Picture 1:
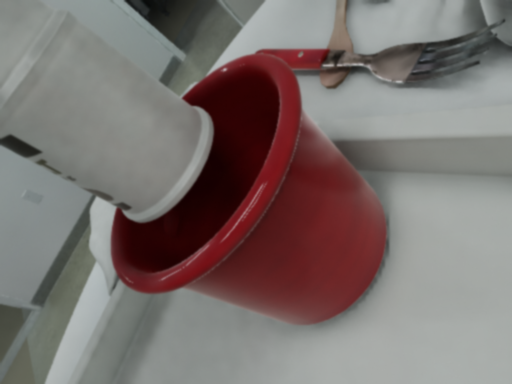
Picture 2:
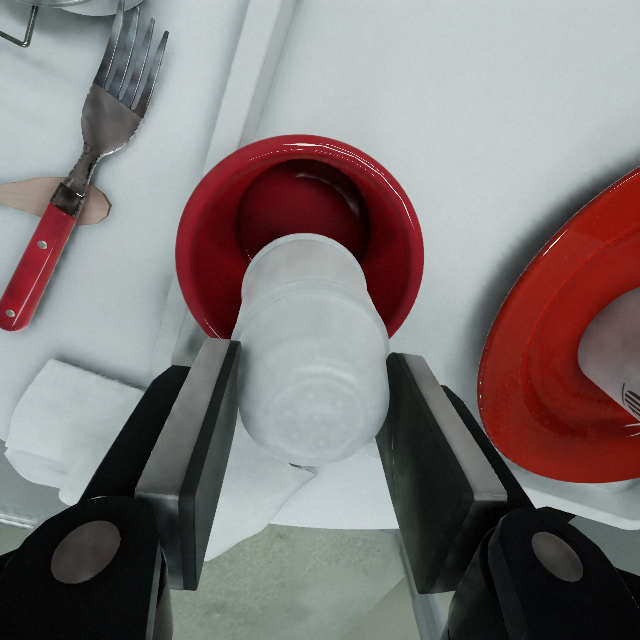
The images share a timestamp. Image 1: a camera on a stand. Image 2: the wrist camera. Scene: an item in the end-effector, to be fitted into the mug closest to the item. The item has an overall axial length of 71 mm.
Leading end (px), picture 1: (167, 163)
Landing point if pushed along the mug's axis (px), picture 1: (174, 167)
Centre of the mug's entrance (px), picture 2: (300, 274)
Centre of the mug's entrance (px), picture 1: (187, 157)
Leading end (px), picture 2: (304, 295)
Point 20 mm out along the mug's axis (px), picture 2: (301, 294)
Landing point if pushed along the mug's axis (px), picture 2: (304, 292)
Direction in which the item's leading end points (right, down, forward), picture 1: [0.61, 0.45, 0.66]

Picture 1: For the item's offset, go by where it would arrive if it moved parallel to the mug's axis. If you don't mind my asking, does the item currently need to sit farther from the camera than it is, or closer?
closer
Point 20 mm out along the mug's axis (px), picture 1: (136, 125)
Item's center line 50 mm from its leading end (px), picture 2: (311, 363)
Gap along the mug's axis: 3 mm

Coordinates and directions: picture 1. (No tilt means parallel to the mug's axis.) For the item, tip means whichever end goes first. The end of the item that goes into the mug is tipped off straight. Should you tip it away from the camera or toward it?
toward

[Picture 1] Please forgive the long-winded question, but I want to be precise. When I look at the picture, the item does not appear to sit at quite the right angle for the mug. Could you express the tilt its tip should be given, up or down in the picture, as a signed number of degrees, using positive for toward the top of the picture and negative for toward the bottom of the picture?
+1.7°

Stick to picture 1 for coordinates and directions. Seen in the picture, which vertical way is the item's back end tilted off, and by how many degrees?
Up, 1.7°
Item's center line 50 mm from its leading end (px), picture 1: (12, 64)

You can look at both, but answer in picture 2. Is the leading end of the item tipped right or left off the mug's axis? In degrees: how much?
Left, 0.9°
